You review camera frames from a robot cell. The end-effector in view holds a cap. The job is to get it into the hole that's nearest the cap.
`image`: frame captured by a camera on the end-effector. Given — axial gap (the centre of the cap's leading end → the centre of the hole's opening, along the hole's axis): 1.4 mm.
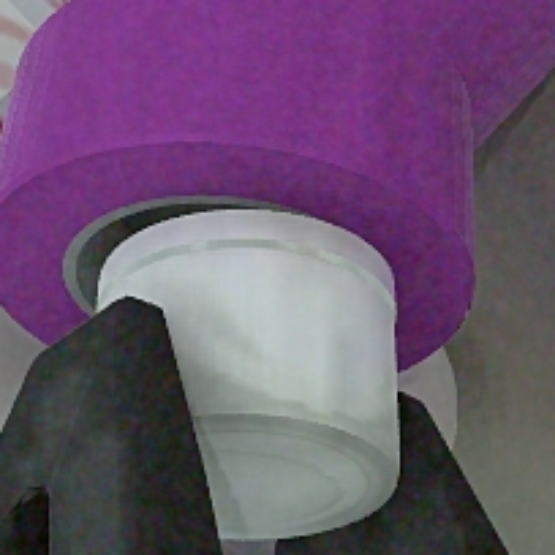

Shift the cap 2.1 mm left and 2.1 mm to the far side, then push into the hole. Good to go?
No. Swing the cap's back end 3 degrees left, pivoting on its leading end. Then make that move, and guide it straight in.
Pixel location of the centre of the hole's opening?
(224, 287)
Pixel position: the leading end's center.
(247, 290)
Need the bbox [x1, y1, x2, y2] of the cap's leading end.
[99, 209, 394, 360]
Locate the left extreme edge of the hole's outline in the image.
(75, 273)
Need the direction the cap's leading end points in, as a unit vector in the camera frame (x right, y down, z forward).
[0.00, -0.77, 0.64]
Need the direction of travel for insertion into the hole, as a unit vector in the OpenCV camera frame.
[0.06, -0.77, 0.64]
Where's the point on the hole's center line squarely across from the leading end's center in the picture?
(223, 300)
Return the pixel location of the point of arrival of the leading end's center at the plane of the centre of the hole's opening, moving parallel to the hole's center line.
(248, 277)
